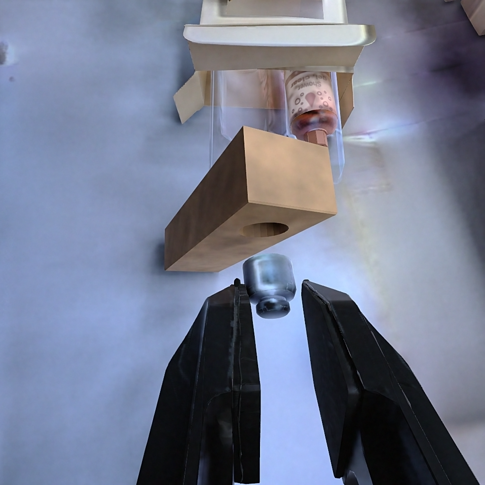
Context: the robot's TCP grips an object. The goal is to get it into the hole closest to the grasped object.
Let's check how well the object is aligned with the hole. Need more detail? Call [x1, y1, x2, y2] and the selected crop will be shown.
[210, 180, 350, 320]
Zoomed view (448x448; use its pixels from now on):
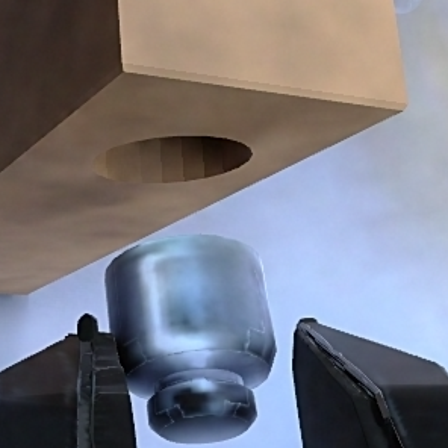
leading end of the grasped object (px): (182, 271)
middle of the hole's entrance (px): (171, 161)
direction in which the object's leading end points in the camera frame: [-0.07, -0.84, 0.53]
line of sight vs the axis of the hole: 72.6°
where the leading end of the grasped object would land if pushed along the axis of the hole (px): (174, 167)
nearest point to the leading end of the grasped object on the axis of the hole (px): (179, 267)
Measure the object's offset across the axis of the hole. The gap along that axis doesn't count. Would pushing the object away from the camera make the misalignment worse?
Yes
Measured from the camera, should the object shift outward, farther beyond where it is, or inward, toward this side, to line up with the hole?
Inward
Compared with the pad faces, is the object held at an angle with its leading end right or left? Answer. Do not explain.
left
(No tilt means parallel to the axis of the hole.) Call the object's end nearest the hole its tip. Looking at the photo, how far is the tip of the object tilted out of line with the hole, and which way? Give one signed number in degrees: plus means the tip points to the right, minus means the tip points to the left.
-2.6°
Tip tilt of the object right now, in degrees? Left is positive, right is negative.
+2.6°
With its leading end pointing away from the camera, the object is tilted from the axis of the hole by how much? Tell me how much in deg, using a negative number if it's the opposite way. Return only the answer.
16.6
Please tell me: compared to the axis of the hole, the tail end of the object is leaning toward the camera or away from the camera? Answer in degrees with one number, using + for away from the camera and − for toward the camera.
-16.6
